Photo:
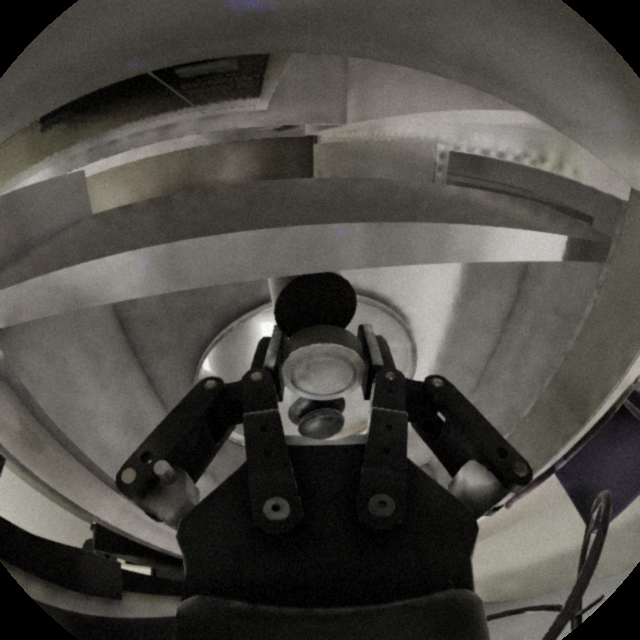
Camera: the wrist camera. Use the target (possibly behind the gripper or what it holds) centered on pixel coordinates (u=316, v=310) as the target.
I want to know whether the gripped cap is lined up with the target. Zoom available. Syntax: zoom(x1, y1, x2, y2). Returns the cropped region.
zoom(200, 240, 400, 440)
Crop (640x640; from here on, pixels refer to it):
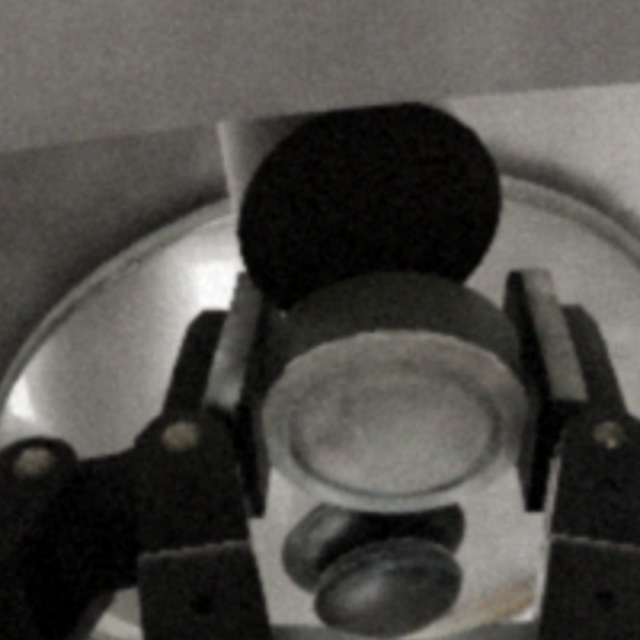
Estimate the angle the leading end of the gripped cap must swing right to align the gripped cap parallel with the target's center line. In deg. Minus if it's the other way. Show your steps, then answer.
Leading end at x=393, y=371
10 mm back along its center line: x=395, y=420
If it were straight, that would be at x=409, y=416
The difference has a component of 15.2 px left
At about 6.8 px/mm, that's 15.2 / 6.8 = 2.2 mm
Its back end leans asin(2.2 / 10) = 13° that way, so its leading end points right
Answer: -13
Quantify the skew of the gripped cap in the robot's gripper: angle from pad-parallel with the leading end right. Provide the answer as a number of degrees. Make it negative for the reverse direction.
-1
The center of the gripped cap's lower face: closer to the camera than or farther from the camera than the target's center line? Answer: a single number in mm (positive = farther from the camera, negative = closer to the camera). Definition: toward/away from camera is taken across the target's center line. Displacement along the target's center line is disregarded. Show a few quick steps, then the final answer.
Leading end at x=393, y=371, target at x=373, y=224
Gap along the axis ≈ 8.5 mm
Pushed straight on, it lands at x=380, y=337
Its miss has a component of 107.8 px farther from the camera
Scale that way ≈ 5.03 px/mm
Offset = 107.8 / 5.03 = 21.4 mm
Answer: +21.4
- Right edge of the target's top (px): x=500, y=175
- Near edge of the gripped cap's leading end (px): x=354, y=276
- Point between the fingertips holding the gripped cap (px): x=391, y=308
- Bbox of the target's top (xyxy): [236, 99, 502, 330]
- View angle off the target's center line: 35°
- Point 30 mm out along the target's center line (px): x=429, y=356
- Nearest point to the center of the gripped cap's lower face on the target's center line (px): x=387, y=256
